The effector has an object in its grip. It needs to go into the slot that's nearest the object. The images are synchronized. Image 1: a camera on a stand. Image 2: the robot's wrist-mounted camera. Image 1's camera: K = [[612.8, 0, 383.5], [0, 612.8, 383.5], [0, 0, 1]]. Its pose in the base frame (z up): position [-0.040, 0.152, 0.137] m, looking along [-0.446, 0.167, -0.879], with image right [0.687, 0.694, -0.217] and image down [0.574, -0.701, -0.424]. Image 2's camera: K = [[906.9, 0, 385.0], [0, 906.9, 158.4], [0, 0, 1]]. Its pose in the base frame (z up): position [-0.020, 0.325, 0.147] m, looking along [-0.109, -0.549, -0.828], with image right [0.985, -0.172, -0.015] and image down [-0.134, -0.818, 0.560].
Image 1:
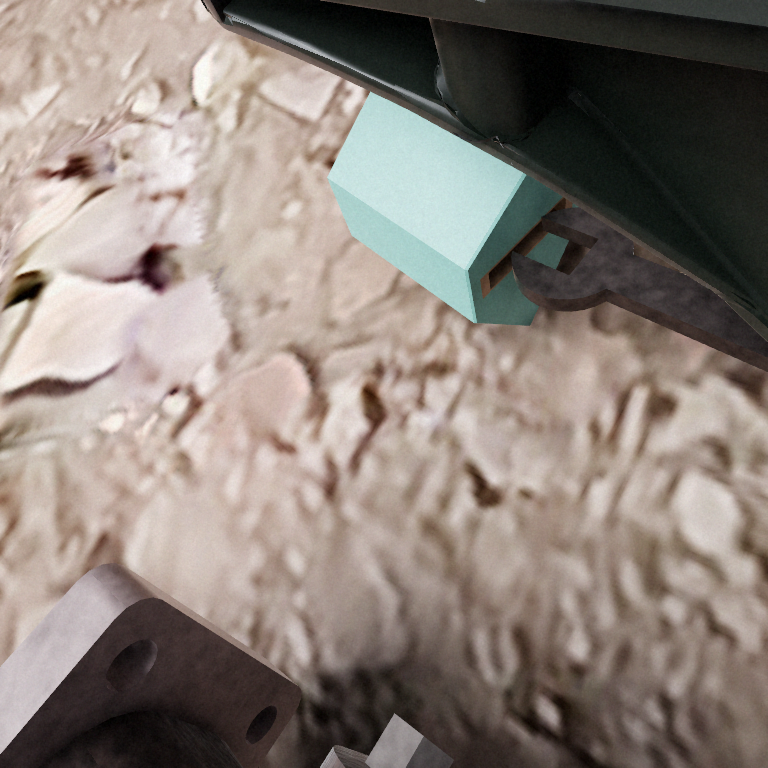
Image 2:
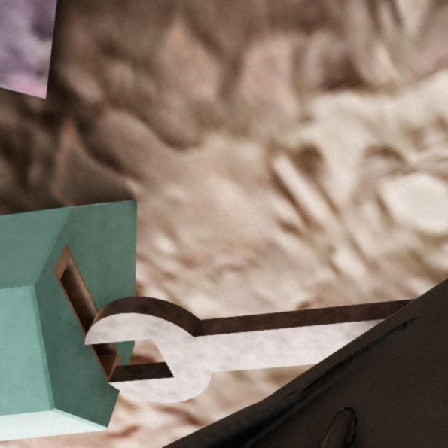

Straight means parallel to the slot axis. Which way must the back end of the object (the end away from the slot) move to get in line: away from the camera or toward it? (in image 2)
Away from the camera

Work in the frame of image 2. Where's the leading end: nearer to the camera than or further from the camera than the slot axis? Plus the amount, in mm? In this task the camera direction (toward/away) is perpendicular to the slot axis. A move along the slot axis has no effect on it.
2.5 mm nearer

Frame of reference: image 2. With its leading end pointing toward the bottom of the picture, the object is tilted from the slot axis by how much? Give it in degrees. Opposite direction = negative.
-1
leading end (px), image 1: [527, 240]
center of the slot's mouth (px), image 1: [528, 242]
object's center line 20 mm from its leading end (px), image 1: [615, 276]
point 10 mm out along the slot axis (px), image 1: [565, 265]
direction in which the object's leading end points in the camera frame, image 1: [-0.71, -0.47, 0.53]
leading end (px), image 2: [100, 355]
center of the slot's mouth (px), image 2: [90, 319]
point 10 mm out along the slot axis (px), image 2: [141, 313]
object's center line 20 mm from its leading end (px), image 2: [201, 346]
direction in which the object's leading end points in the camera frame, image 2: [-0.96, 0.13, 0.24]
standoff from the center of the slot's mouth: 2.8 mm
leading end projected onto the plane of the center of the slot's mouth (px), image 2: [86, 357]
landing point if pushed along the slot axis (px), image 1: [517, 233]

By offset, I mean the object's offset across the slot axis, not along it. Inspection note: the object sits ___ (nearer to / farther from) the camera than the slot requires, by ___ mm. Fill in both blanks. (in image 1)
Nearer to, 7.2 mm

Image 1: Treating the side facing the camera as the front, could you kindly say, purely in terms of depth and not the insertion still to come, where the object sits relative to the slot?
In front of it
